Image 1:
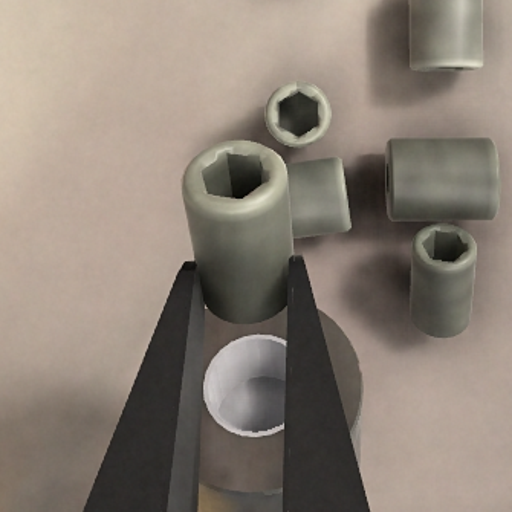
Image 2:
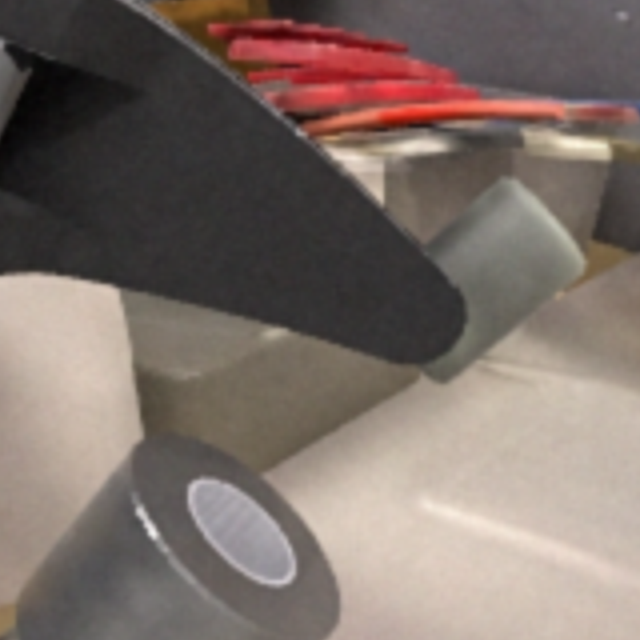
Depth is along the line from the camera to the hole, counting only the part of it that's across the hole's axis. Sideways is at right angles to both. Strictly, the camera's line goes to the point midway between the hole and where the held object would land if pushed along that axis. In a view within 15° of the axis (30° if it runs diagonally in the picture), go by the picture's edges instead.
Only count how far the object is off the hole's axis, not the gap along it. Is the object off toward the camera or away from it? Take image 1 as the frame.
toward

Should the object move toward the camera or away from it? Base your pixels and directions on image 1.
away

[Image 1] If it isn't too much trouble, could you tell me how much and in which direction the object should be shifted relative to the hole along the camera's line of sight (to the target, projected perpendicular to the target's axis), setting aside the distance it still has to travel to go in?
2.3 mm away from the camera

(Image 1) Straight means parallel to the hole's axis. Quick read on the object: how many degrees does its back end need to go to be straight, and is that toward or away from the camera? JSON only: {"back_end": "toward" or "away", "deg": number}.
{"back_end": "toward", "deg": 5}

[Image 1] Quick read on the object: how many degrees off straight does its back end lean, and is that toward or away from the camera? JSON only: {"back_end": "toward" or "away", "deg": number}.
{"back_end": "away", "deg": 5}

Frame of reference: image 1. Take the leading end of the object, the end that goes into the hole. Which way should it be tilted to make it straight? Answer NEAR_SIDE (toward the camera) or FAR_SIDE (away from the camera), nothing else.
FAR_SIDE
